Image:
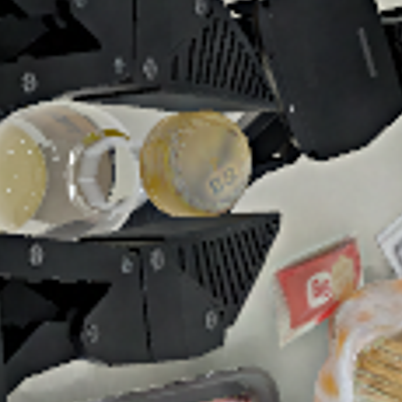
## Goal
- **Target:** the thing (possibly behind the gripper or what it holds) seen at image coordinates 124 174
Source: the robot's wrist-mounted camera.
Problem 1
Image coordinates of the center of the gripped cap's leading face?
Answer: (181, 164)
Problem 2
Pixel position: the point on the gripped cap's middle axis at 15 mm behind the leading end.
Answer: (209, 163)
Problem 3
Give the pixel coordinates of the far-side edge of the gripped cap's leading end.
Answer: (222, 163)
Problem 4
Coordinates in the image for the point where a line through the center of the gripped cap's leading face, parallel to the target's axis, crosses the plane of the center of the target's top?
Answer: (136, 167)
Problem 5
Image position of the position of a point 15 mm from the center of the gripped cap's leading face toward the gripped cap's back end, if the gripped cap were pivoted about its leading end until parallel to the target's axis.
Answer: (207, 163)
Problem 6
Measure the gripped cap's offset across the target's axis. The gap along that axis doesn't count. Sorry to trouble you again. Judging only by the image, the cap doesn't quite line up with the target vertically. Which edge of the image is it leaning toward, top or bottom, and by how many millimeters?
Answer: Top, 2.2 mm
